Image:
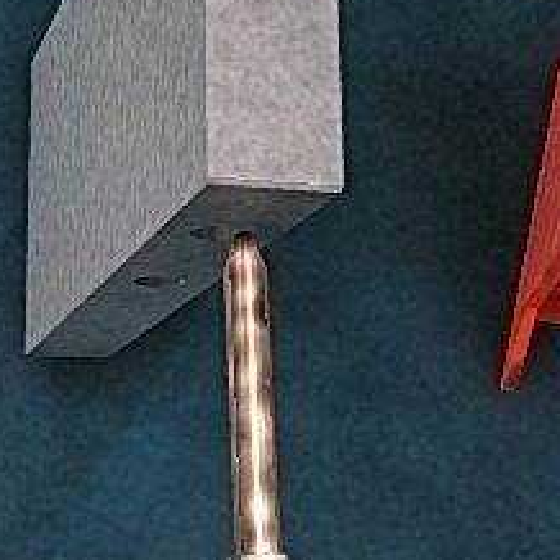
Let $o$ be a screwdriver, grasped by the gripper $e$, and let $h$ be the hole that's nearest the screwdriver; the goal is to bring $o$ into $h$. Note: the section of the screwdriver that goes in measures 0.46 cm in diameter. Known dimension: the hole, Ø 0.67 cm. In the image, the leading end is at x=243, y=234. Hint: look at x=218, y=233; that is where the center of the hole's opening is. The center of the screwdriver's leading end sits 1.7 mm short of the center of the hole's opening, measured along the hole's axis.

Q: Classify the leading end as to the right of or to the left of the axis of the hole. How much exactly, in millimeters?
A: right, 3 mm

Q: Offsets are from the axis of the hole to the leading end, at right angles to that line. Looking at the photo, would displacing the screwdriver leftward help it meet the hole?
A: Yes
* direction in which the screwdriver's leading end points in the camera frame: [-0.05, -0.94, 0.34]

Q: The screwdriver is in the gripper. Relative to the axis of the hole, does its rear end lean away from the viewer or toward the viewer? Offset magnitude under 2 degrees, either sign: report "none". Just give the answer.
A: toward

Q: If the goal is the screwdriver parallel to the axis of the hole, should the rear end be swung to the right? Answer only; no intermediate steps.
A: no
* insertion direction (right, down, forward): [-0.02, -0.97, 0.25]
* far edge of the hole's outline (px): x=218, y=240

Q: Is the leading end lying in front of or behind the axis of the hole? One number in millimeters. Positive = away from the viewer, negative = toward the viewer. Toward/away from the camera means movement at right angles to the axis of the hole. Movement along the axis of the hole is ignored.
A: -6
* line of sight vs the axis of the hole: 76 degrees
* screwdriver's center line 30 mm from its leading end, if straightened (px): x=247, y=518
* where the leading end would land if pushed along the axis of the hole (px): x=243, y=219
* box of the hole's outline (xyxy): [189, 226, 247, 240]
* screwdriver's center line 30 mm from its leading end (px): x=256, y=515
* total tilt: 5 degrees
